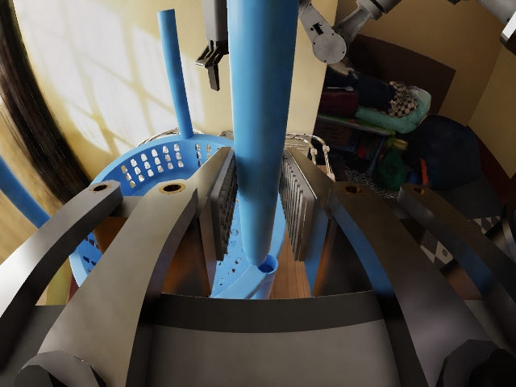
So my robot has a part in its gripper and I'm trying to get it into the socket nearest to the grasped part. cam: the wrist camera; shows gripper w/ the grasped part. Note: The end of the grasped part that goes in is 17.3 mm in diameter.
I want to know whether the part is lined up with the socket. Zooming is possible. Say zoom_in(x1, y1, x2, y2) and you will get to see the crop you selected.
zoom_in(210, 210, 310, 310)
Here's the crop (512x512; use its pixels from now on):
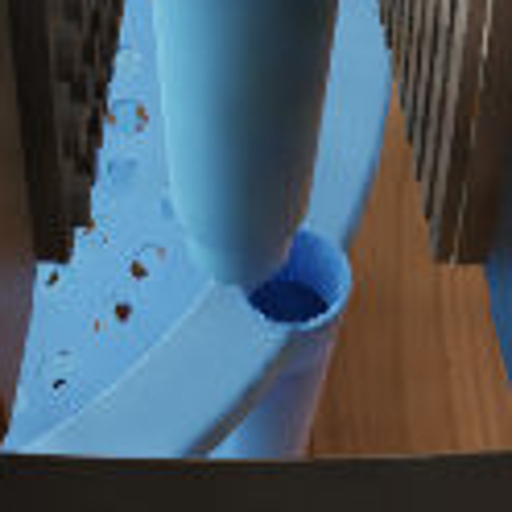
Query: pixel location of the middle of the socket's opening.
(292, 276)
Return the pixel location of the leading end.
(239, 240)
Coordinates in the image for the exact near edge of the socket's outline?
(288, 323)
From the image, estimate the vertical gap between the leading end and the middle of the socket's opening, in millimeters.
29 mm
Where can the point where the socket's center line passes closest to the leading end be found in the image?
(300, 212)
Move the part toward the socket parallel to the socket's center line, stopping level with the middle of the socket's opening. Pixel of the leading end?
(238, 301)
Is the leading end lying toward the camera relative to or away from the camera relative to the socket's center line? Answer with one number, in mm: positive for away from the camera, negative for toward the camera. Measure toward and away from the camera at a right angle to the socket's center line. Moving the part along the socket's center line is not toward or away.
-6
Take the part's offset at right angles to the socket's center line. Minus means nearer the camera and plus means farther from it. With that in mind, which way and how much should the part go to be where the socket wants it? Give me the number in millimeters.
+6 mm
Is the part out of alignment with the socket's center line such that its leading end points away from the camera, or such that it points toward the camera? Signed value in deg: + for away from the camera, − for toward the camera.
0
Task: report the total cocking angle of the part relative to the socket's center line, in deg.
0°
